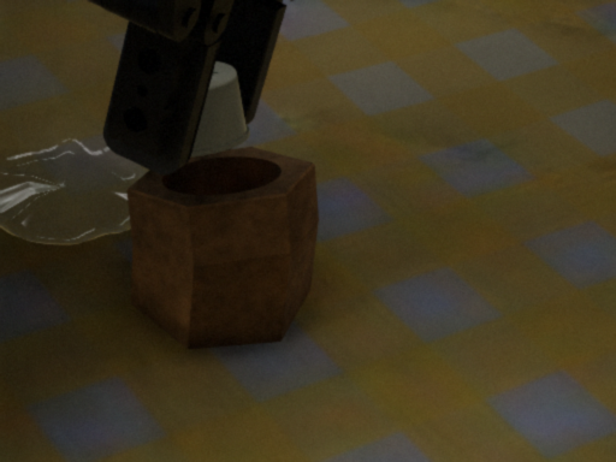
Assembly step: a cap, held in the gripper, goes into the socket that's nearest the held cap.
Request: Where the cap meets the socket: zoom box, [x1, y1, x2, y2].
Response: [20, 20, 350, 350]
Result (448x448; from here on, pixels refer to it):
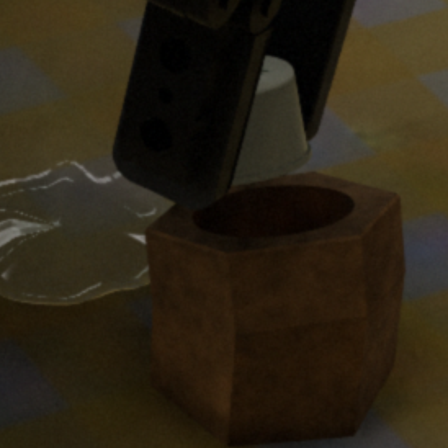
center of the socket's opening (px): [273, 210]
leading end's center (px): [230, 162]
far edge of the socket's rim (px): [270, 186]
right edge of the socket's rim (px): [354, 203]
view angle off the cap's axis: 74°
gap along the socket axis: 15.4 mm
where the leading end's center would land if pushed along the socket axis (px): [237, 238]

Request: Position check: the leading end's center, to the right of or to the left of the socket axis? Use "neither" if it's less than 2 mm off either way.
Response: left

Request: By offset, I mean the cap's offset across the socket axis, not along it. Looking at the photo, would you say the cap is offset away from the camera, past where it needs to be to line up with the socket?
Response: No

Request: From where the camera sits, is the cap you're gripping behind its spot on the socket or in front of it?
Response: In front
